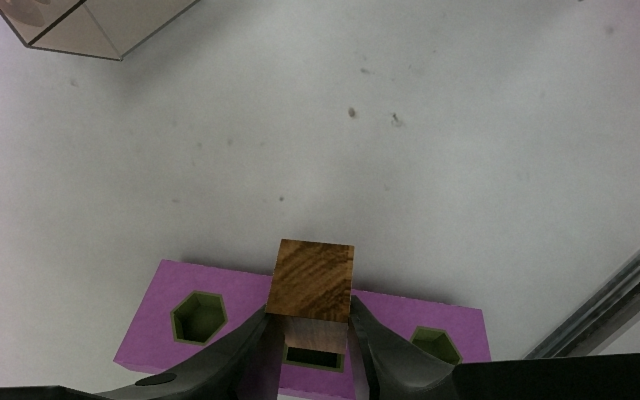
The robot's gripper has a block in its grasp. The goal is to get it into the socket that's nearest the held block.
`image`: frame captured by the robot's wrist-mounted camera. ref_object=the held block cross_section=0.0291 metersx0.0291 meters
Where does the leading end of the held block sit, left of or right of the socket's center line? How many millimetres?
0.3 mm left

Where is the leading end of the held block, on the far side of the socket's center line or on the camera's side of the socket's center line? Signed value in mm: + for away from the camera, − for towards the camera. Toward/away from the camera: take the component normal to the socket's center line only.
+0.2

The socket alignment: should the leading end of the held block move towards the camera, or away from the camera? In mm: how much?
0.2 mm towards

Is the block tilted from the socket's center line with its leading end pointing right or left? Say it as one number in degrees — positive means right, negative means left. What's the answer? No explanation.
+7

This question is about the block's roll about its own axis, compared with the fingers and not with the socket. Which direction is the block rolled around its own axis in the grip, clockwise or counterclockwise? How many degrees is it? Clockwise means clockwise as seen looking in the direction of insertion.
9° clockwise

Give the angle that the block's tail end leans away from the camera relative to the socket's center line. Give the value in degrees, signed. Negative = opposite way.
-5

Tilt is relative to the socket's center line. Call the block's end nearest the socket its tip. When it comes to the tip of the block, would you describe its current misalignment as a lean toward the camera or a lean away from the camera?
Away

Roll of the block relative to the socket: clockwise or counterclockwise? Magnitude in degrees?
0°

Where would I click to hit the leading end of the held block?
[320, 320]

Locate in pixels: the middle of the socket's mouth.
[316, 335]

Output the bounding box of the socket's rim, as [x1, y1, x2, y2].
[285, 305, 344, 368]

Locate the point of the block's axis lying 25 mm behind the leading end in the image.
[317, 305]

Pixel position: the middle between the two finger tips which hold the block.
[313, 289]

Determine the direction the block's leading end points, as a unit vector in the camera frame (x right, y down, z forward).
[0.05, 0.57, 0.82]

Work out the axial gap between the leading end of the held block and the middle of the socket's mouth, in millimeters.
26.8

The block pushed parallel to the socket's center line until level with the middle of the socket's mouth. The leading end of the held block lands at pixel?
[315, 334]

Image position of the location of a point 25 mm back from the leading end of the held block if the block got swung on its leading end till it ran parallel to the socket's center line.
[325, 302]

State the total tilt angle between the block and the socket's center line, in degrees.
9
